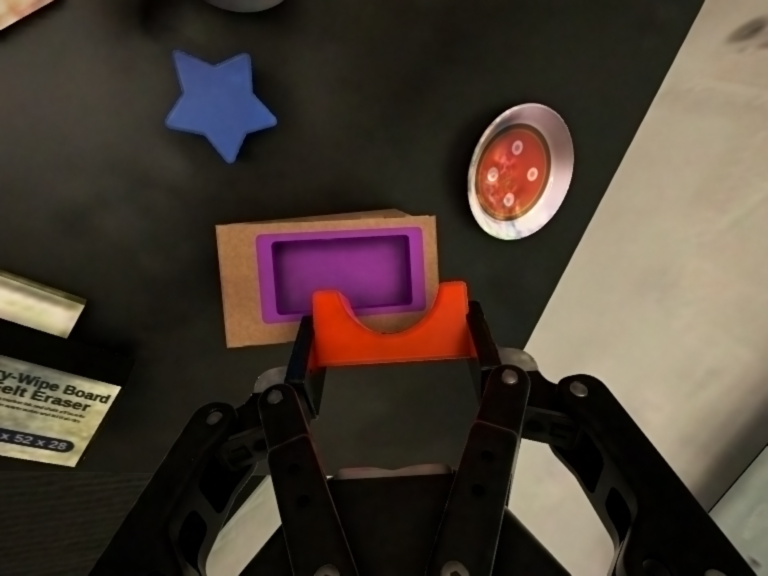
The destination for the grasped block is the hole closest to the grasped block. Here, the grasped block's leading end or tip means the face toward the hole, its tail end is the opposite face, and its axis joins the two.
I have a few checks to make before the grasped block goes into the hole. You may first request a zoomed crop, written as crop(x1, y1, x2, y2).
crop(90, 130, 510, 550)
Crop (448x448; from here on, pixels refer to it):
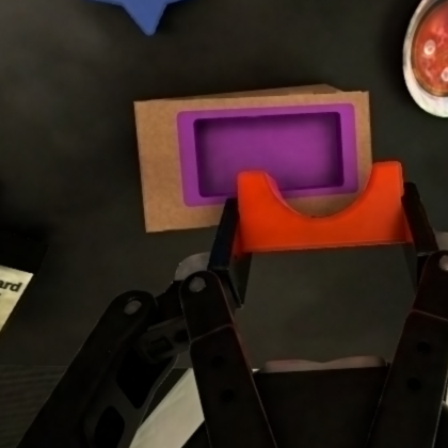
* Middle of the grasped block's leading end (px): (323, 210)
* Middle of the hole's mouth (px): (271, 153)
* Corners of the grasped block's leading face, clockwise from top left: (252, 181), (391, 171), (397, 240), (255, 249)
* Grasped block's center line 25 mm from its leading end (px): (321, 207)
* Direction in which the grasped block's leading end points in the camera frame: [0.06, 0.15, 0.99]
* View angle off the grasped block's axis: 4 degrees

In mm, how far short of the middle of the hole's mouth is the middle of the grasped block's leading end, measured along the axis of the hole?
Can't tell exactly from nearly end-on: roughly 7 to 27 mm. A side view would settle it.
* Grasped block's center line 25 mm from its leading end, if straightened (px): (336, 221)
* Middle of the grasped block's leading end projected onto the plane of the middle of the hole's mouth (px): (317, 205)
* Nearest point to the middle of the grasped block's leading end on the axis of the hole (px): (273, 154)

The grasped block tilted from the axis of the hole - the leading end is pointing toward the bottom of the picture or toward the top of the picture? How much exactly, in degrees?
Down, 13 degrees

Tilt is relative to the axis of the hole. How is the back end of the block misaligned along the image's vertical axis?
Tilted up

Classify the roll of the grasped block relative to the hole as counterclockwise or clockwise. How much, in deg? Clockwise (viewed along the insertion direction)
Clockwise, 1 degree

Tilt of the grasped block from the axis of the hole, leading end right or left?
Right

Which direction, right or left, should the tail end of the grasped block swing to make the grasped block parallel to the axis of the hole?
Right

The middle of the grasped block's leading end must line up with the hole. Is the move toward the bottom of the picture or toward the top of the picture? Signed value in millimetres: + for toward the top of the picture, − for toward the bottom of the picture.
24

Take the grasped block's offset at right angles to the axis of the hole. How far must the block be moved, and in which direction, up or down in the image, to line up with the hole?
24 mm up
